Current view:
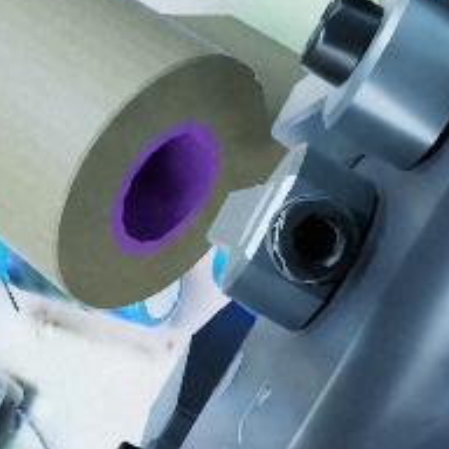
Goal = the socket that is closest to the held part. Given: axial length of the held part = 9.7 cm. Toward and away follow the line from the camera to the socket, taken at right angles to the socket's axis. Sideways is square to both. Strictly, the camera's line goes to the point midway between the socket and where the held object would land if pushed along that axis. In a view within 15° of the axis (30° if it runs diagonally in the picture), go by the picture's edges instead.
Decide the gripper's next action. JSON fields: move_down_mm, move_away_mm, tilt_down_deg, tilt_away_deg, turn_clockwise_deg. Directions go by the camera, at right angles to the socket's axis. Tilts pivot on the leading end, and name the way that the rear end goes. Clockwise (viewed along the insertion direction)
{"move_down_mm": 0.3, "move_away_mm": -2.7, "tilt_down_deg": -2, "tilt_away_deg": -4, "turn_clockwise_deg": 0}
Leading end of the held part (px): (246, 239)
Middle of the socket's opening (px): (169, 188)
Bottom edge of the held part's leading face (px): (213, 283)
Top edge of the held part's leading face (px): (279, 195)
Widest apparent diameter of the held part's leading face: 110 px
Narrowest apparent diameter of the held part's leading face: 45 px
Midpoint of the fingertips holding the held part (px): (285, 254)
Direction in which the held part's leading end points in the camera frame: [-0.74, -0.53, 0.42]
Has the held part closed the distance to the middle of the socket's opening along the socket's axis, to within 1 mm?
No
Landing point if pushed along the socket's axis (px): (177, 191)
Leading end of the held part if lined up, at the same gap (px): (238, 236)
